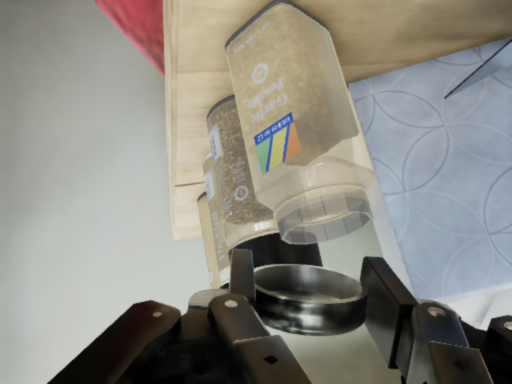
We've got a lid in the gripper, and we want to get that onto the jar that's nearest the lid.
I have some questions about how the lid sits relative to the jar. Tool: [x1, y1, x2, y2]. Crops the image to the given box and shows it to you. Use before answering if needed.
[140, 70, 430, 360]
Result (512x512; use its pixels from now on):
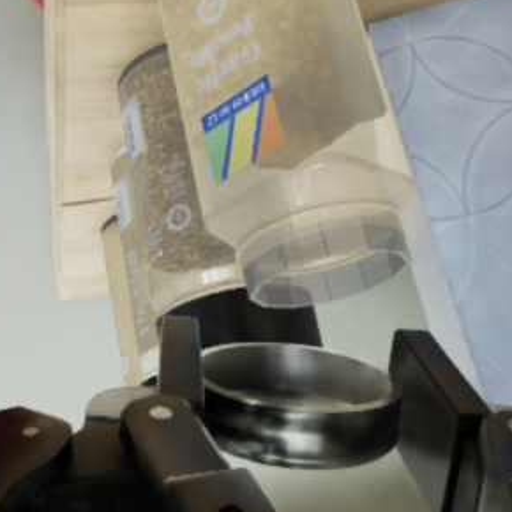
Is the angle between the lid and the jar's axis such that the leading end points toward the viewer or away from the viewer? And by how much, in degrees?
27.7° toward
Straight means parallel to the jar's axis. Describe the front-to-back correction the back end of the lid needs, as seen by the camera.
Leaning toward the camera
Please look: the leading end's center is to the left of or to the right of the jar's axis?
left
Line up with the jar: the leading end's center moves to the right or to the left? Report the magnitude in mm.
12.2 mm right
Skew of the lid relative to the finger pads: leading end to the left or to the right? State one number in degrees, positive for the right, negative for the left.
0.5
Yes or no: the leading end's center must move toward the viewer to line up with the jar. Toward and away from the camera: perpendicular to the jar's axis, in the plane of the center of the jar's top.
no
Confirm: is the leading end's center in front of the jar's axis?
yes
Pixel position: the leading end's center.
(293, 372)
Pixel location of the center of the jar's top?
(329, 280)
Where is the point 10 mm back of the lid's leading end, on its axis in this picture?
(289, 420)
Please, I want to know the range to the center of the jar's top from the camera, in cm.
19.4 cm
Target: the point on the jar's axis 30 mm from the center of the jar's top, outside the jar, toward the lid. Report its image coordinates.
(362, 409)
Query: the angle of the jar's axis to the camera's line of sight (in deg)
74.1
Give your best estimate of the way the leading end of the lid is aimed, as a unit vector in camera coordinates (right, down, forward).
[0.08, -0.99, -0.12]
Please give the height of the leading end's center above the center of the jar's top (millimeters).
22.3
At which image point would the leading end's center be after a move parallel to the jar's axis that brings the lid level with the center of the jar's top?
(270, 269)
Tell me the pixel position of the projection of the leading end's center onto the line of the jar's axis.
(354, 375)
